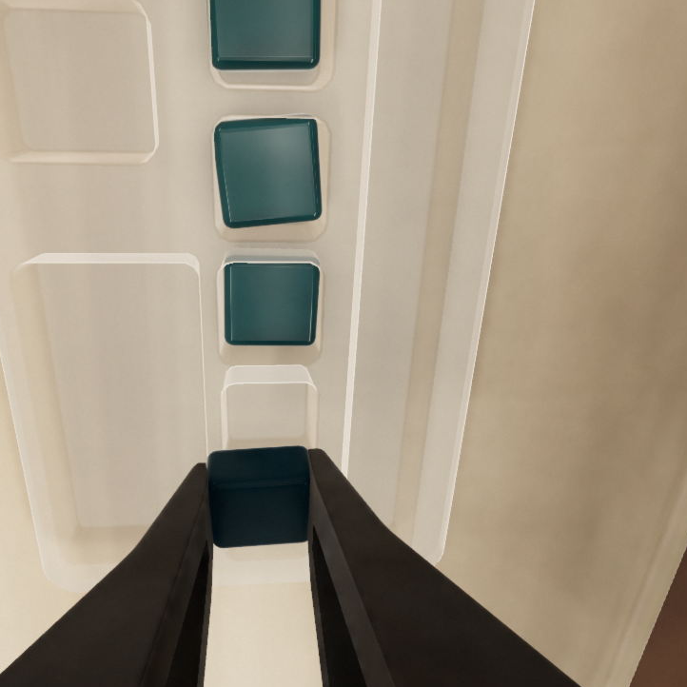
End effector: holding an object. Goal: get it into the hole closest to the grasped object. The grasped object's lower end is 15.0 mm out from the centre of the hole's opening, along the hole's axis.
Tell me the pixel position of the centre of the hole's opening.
(269, 428)
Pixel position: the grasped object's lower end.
(259, 478)
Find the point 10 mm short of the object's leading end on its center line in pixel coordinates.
(261, 517)
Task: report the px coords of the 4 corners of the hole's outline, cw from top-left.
(219, 384), (319, 383), (315, 469), (222, 471)
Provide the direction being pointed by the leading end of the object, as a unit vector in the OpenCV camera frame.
[-0.08, -0.57, 0.82]
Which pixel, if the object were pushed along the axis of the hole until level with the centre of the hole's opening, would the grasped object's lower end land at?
(257, 439)
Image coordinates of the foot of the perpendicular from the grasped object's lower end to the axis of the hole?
(273, 466)
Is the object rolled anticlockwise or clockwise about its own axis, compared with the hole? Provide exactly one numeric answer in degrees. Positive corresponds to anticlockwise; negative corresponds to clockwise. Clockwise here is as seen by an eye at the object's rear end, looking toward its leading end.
3
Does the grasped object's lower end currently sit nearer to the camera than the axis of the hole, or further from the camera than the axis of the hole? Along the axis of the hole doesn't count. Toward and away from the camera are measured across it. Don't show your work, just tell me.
further
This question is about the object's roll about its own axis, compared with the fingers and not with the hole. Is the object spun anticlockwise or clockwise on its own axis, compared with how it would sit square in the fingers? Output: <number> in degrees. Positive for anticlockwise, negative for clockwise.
1
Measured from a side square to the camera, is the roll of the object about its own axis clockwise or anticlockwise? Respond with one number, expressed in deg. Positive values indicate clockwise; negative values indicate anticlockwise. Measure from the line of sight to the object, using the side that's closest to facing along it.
0
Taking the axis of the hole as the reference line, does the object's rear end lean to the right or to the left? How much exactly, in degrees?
left, 1°
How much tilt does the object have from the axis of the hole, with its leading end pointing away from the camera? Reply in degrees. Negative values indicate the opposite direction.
-11
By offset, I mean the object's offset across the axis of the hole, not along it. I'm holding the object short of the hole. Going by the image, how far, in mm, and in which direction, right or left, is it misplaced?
3.0 mm, left
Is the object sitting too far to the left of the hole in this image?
Yes
